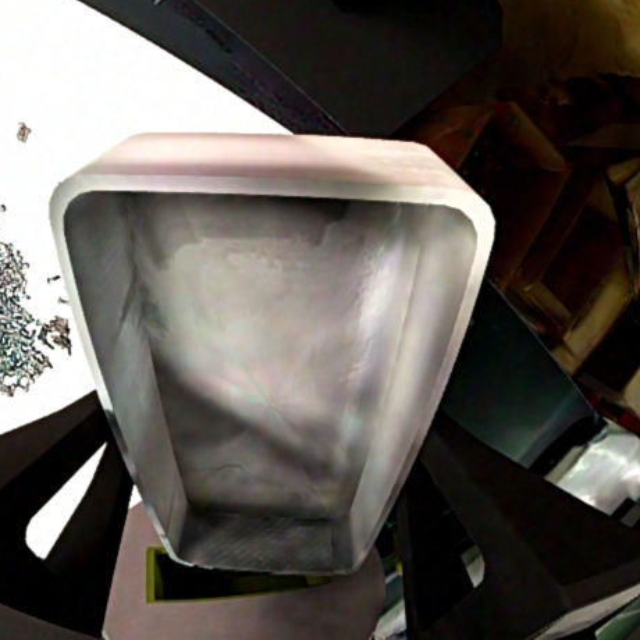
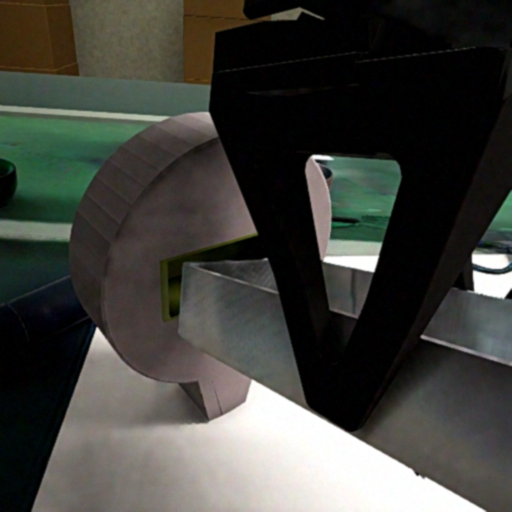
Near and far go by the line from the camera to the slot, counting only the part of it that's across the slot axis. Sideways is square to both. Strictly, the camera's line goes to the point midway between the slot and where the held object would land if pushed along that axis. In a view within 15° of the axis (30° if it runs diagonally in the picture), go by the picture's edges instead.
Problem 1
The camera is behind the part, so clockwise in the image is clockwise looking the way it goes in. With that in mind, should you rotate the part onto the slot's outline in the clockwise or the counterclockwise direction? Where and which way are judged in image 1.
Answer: Rotate it in the counterclockwise direction.

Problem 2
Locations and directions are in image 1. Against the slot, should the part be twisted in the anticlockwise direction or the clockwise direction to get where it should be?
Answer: anticlockwise

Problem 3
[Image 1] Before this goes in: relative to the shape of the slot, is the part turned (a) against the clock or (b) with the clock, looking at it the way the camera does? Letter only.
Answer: b

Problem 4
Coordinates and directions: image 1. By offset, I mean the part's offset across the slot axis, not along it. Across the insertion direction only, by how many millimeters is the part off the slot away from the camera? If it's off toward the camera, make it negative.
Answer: -3.3 mm

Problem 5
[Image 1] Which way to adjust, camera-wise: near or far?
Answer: Far.

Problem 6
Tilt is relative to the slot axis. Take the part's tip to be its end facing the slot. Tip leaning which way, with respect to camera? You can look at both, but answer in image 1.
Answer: Away from the camera.

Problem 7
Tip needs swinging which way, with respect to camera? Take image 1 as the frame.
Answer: Toward the camera.

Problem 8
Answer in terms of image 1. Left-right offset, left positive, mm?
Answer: -12.5 mm
